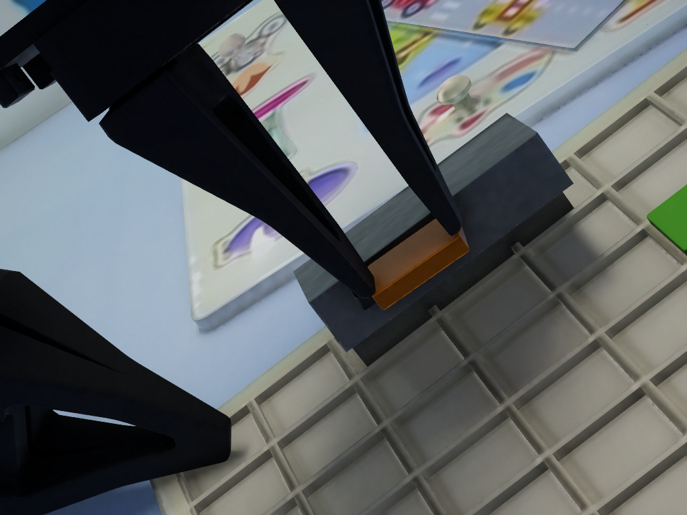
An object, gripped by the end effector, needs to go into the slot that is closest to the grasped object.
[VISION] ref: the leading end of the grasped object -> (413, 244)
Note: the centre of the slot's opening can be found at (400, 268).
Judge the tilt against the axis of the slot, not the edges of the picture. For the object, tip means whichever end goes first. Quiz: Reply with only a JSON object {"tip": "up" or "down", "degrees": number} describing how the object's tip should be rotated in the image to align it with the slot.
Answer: {"tip": "down", "degrees": 5}
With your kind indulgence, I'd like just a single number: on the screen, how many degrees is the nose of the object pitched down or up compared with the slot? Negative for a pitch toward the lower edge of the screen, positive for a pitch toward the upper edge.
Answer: +5°
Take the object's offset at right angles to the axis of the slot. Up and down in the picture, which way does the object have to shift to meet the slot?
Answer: Down
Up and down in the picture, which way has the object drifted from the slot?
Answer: Up
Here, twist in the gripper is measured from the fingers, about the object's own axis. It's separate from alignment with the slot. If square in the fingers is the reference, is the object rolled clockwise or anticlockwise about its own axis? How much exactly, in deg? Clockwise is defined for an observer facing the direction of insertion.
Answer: clockwise, 1°
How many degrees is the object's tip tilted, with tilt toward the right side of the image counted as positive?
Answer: 5°
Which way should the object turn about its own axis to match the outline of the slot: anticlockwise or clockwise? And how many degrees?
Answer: 0°
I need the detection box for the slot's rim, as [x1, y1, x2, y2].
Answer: [349, 225, 451, 311]
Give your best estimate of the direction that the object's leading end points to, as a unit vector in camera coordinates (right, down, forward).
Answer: [-0.03, -0.28, 0.96]
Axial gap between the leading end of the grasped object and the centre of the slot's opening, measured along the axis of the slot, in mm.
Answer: Hard to tell when looking along the axis: roughly 0 to 23 mm. A look from the side would settle it.
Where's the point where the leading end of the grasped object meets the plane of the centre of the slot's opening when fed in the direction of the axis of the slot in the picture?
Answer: (410, 240)
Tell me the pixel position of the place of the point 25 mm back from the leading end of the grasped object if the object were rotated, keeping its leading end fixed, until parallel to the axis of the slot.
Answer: (429, 263)
